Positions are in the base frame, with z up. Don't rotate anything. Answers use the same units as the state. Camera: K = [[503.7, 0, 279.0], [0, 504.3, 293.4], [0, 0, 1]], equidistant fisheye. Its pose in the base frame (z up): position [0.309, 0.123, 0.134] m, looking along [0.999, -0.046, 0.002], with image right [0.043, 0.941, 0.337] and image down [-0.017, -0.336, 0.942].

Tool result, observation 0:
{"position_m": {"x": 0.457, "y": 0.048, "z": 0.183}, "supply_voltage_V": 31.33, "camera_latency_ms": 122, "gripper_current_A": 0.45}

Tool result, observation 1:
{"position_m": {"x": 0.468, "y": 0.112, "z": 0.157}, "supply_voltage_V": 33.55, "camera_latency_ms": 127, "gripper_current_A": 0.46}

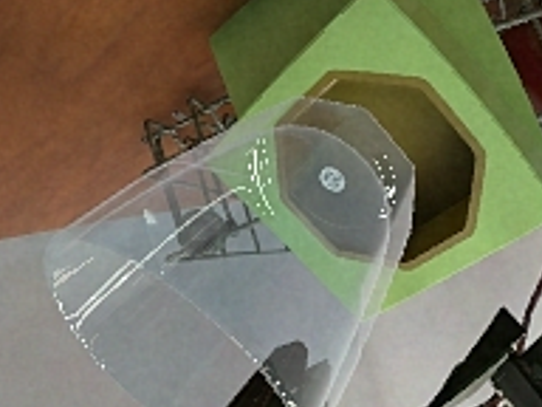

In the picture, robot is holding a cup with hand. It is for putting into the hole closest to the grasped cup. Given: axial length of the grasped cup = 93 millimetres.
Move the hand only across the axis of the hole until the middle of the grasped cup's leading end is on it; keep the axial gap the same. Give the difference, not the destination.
{"x": -0.001, "y": 0.008, "z": 0.008}

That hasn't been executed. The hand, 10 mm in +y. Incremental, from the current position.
{"x": 0.000, "y": 0.010, "z": 0.000}

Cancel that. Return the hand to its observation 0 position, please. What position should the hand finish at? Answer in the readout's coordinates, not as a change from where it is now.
{"x": 0.457, "y": 0.048, "z": 0.183}
